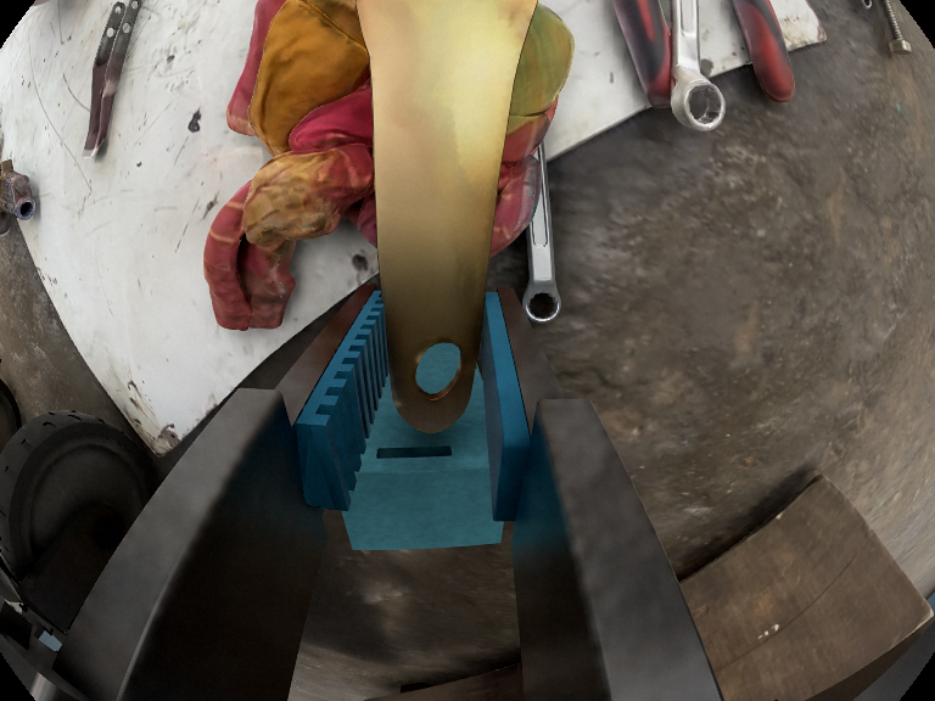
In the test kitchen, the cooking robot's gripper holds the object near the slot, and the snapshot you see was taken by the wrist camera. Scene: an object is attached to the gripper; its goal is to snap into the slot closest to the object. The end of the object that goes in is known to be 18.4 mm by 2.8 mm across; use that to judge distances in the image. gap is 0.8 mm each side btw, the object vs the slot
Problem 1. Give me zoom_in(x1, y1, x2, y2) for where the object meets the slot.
zoom_in(290, 100, 680, 490)
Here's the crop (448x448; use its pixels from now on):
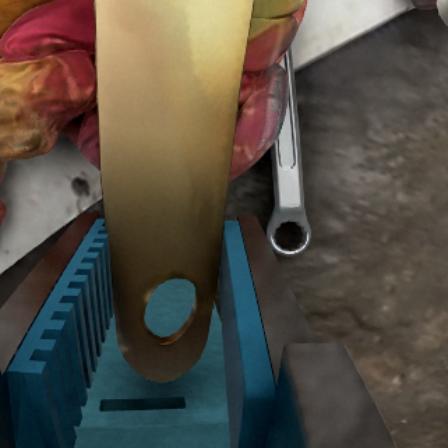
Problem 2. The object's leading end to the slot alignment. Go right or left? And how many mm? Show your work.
Leading end at [162, 379], slot at [142, 404]
Gap along the axis ≈ 9.0 mm
Pushed straight in, it lands at [163, 411]
Its miss has a component of 20.9 px right
Scale that way ≈ 4.36 px/mm
Offset = 20.9 / 4.36 = 4.8 mm
Final answer: Left, 4.8 mm
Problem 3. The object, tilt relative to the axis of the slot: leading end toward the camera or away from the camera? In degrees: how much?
Away, 2 degrees
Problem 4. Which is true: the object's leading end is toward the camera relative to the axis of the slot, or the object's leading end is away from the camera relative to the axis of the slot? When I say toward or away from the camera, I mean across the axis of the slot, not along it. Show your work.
Leading end at [162, 379], slot at [142, 404]
Gap along the axis ≈ 9.0 mm
Pushed straight in, it lands at [163, 411]
Its miss has a component of 7.6 px toward the camera
Scale that way ≈ 2.77 px/mm
Offset = 7.6 / 2.77 = 2.7 mm
Final answer: Toward
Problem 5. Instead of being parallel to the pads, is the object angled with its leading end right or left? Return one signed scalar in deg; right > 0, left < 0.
-1
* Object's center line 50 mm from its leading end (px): [162, 138]
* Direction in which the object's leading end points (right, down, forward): [-0.04, 0.90, 0.44]
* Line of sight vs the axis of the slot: 51 degrees
